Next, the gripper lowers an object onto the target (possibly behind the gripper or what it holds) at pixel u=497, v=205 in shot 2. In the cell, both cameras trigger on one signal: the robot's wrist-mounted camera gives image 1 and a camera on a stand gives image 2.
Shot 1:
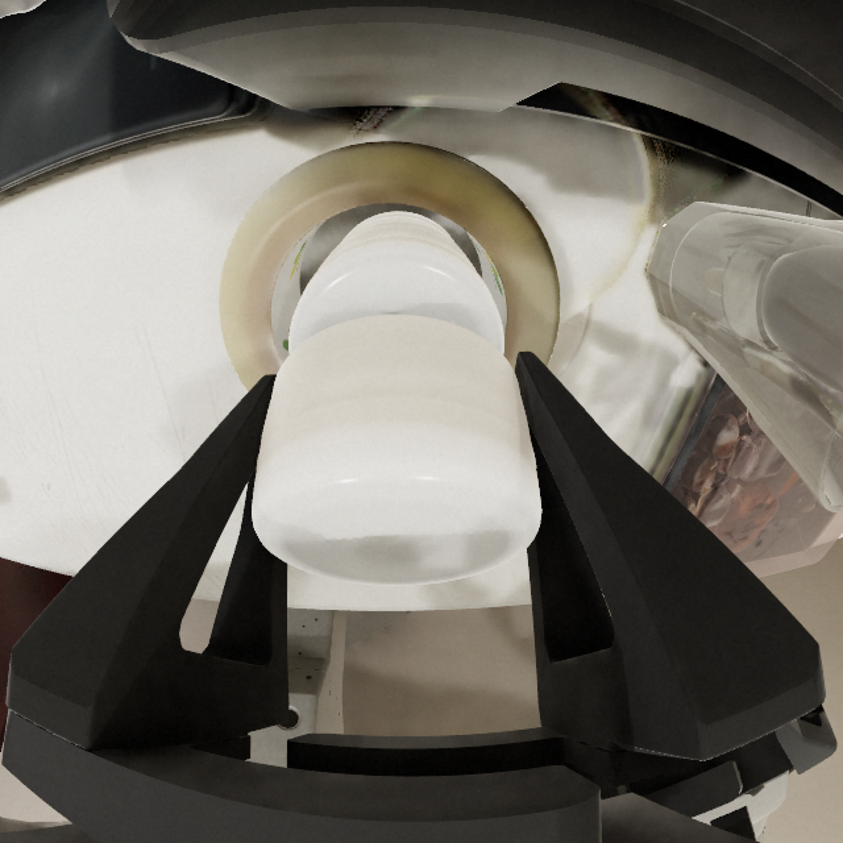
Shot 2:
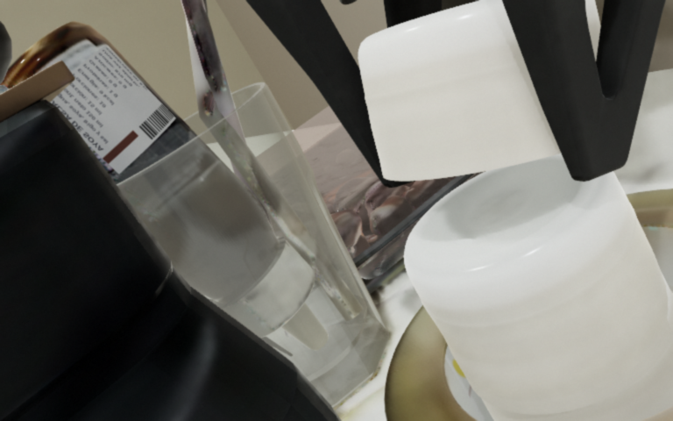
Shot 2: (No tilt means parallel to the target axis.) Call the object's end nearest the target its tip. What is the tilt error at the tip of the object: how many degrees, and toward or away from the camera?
12° toward the camera

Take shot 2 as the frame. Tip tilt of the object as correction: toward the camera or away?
As correction, the tip should be tilted 12° away from the camera.

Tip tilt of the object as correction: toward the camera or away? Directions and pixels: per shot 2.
As correction, the tip should be tilted 12° away from the camera.

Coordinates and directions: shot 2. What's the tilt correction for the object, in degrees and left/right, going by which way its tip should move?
15° right

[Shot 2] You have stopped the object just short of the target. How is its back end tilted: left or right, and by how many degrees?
Right, 15°

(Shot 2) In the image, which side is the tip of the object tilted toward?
Left

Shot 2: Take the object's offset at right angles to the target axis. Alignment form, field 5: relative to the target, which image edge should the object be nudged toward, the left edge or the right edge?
Left edge

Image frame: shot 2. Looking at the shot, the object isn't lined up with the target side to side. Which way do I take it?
Left

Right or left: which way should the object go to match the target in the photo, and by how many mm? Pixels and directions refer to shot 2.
Left, 5.3 mm

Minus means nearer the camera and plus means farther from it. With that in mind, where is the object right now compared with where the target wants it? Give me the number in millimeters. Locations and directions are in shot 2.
+4.2 mm
